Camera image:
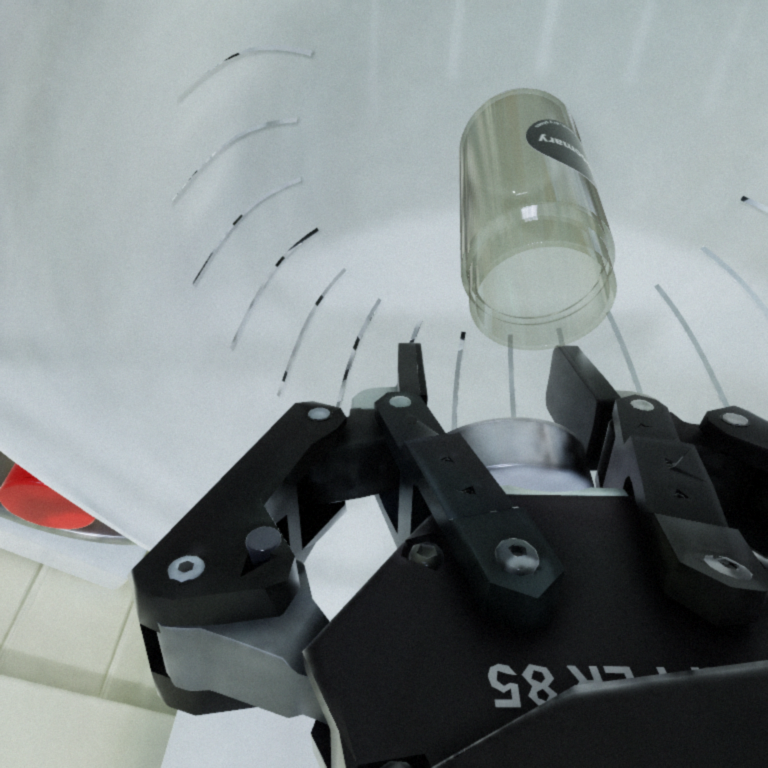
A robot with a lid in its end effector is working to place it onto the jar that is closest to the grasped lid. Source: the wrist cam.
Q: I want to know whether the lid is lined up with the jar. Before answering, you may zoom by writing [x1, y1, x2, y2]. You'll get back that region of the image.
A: [298, 170, 768, 640]
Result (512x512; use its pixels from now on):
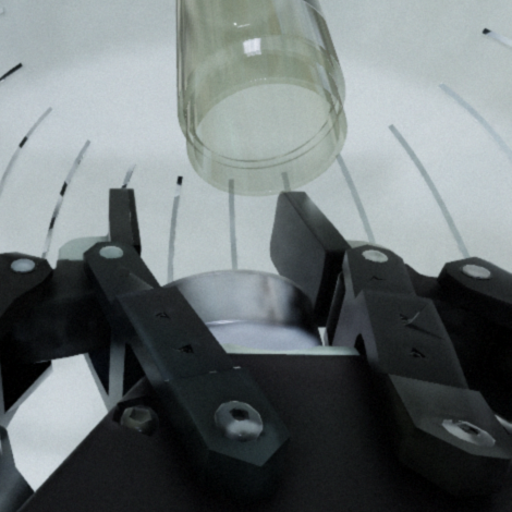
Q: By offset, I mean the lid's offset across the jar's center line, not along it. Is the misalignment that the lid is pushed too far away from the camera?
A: Yes
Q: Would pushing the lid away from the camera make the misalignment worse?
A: Yes
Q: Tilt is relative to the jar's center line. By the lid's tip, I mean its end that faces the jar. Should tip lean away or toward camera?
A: away
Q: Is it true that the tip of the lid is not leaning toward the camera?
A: No
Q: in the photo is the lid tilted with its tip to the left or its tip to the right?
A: left
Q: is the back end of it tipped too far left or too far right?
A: right
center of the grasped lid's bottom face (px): x=219, y=319
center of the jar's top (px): x=264, y=143
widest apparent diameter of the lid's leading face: 182 px
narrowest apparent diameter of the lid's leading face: 90 px
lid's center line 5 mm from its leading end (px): x=222, y=336
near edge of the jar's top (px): x=261, y=78
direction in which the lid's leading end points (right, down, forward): [0.00, -0.78, 0.62]
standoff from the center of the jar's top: 33.6 mm
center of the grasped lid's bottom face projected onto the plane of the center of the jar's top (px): x=213, y=219
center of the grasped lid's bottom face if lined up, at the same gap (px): x=281, y=248
